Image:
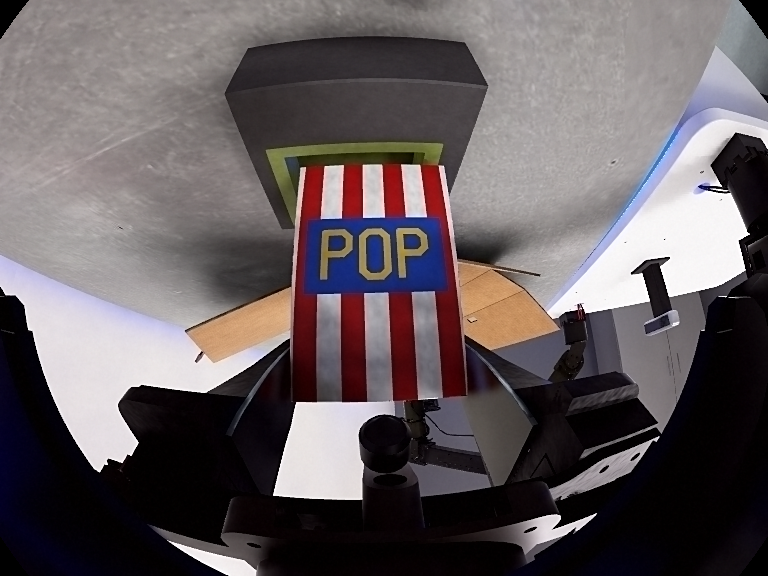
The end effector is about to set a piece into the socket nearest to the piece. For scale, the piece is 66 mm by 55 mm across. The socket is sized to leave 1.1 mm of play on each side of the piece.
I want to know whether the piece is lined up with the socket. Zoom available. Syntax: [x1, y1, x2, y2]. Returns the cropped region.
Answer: [230, 50, 590, 410]
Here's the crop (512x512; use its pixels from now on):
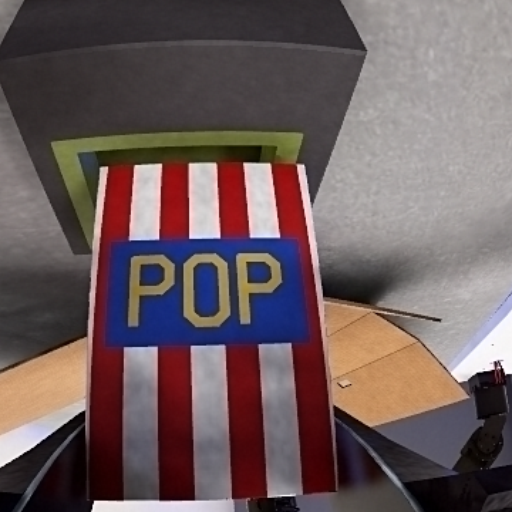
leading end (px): (202, 212)
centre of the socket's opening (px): (179, 197)
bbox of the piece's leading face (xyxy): [100, 163, 304, 252]
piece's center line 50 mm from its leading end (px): (205, 339)
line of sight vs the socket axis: 52°
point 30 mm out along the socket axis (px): (180, 264)
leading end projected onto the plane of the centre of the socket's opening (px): (201, 191)
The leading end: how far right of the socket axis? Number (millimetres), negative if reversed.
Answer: 8.5
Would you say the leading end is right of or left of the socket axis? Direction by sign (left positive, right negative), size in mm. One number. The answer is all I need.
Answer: -8.5
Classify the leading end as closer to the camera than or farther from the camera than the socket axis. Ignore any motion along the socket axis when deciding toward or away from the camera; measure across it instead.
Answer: closer
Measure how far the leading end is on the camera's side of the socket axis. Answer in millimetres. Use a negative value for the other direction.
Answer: 3.2
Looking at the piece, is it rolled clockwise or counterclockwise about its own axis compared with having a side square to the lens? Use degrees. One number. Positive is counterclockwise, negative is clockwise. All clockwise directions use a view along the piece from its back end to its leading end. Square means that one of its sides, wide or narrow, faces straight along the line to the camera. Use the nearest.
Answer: -1
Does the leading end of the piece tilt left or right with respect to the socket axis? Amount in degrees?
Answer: right, 1°
